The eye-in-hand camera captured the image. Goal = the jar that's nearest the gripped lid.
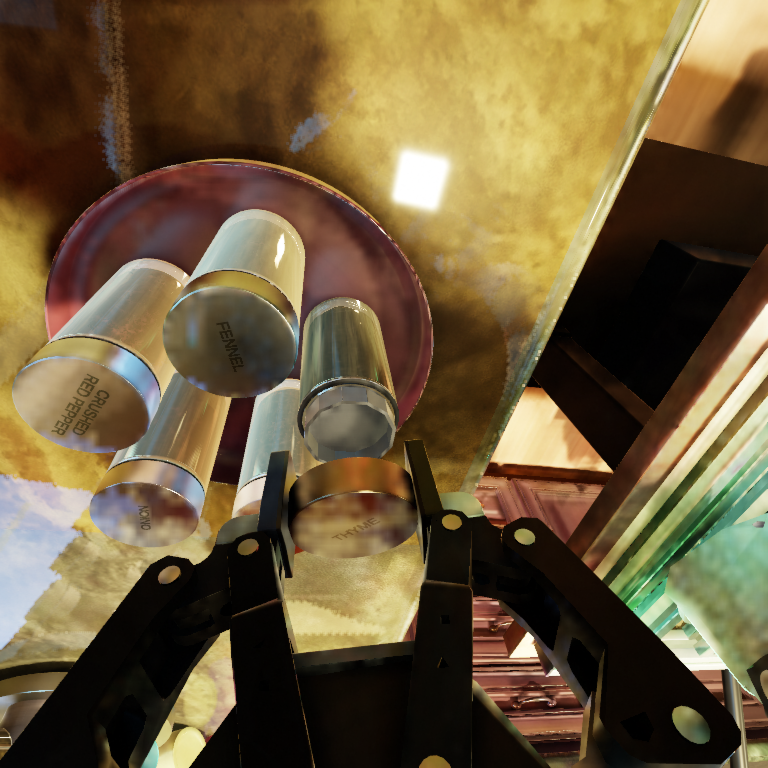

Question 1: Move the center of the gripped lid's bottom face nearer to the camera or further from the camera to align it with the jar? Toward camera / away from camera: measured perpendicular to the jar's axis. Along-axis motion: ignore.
Further
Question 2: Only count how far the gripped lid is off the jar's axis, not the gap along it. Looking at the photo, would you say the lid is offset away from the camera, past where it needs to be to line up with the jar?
No
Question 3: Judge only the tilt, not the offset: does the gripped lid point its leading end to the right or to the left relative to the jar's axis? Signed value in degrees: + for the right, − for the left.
-0.8
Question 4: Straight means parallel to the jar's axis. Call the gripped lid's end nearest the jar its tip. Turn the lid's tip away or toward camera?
away
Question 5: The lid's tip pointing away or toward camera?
toward
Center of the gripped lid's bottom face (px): [352, 494]
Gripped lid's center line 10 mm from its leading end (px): [354, 521]
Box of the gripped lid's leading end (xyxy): [288, 456, 414, 526]
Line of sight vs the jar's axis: 42.1°
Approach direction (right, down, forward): [-0.11, -0.58, 0.81]
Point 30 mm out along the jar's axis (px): [354, 494]
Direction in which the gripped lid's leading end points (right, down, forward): [-0.12, -0.70, 0.71]
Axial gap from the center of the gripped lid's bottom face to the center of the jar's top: 32.2 mm
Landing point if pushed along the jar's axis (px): [348, 432]
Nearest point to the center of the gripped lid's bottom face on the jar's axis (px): [354, 499]
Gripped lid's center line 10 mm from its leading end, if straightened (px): [354, 518]
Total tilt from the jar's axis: 9.1°
